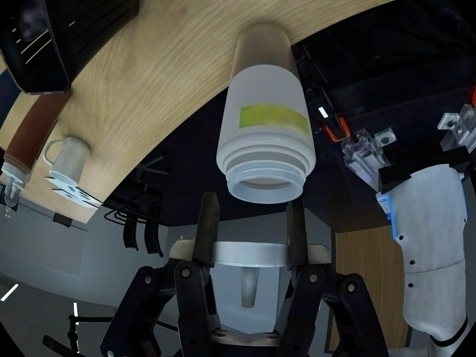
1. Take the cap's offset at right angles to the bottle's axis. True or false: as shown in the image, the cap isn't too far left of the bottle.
False
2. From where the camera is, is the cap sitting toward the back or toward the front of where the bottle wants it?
back
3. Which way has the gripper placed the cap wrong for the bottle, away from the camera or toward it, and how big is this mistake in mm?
Away from the camera, 20.4 mm.
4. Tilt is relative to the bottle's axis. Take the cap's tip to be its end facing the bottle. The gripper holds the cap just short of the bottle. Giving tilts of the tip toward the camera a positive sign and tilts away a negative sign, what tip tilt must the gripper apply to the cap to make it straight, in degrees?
-2°
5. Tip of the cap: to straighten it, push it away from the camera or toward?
Away
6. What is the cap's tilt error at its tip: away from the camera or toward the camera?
The tip is off by 2° toward the camera.
